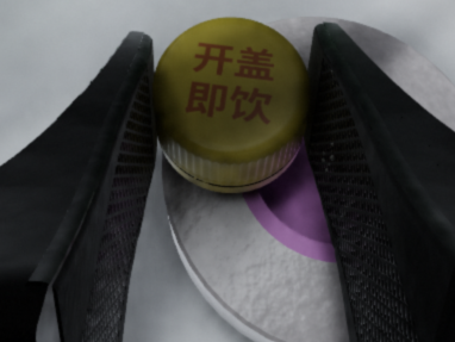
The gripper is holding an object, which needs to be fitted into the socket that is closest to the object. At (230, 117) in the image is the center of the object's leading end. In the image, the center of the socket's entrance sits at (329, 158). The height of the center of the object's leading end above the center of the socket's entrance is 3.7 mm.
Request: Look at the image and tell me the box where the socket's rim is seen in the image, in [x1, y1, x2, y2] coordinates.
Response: [250, 84, 409, 244]
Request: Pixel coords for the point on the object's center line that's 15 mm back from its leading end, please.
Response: (231, 85)
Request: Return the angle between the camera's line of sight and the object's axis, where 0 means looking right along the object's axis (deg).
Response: 23 deg
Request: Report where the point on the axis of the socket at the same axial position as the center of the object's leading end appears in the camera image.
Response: (332, 151)
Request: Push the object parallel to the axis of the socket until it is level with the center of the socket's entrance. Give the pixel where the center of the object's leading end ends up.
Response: (229, 124)
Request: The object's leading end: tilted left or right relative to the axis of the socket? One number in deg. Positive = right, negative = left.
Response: 1
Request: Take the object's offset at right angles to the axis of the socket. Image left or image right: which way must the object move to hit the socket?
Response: Image right
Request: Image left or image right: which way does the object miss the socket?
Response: Image left
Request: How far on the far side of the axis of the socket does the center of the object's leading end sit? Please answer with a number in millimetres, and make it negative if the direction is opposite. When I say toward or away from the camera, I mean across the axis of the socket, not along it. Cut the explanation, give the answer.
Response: 0.7
